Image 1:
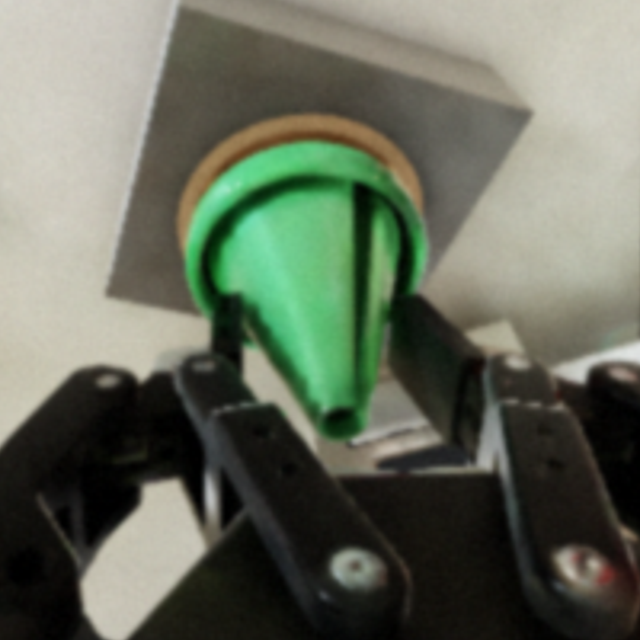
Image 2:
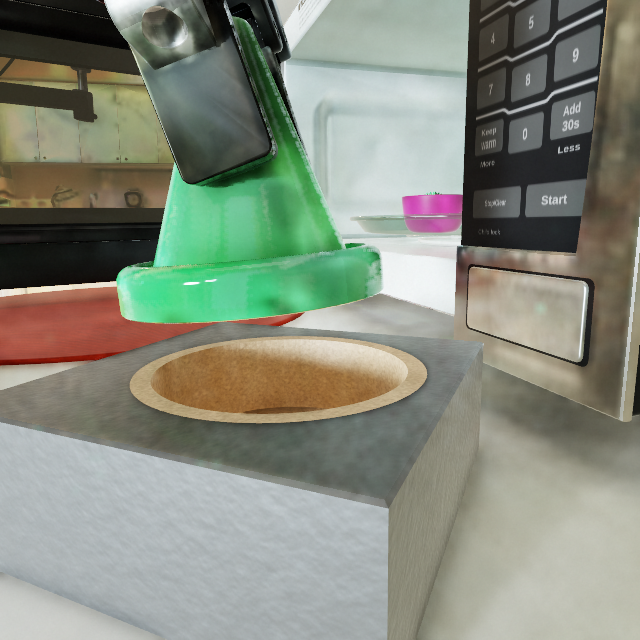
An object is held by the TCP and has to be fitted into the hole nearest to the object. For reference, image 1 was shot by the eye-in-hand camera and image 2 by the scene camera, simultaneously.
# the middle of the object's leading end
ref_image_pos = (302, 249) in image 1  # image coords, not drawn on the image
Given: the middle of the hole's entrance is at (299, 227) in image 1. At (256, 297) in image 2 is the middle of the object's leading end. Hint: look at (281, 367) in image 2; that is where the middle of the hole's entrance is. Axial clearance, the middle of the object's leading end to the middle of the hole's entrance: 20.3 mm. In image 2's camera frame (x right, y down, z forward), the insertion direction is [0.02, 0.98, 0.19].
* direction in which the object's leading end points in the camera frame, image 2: [0.09, 0.98, 0.18]
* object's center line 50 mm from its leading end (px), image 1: (327, 363)
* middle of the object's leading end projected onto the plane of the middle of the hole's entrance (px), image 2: (259, 369)
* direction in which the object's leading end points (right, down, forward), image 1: [-0.02, -0.55, 0.84]

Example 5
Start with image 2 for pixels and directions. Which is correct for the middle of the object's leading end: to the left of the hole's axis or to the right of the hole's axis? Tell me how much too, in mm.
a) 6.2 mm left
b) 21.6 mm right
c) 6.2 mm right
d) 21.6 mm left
a

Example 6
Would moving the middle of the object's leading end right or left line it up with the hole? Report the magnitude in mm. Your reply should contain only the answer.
right, 6.2 mm

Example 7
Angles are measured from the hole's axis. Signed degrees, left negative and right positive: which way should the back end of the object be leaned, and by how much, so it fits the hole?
+4.0°
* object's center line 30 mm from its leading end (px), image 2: (244, 185)
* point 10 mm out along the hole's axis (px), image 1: (302, 245)
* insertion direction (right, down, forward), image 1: [-0.02, -0.61, 0.80]
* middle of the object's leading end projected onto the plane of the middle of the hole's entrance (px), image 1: (295, 212)
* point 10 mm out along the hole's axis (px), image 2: (280, 333)

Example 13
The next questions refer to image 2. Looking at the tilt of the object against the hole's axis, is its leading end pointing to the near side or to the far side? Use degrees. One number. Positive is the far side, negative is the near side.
-1.0
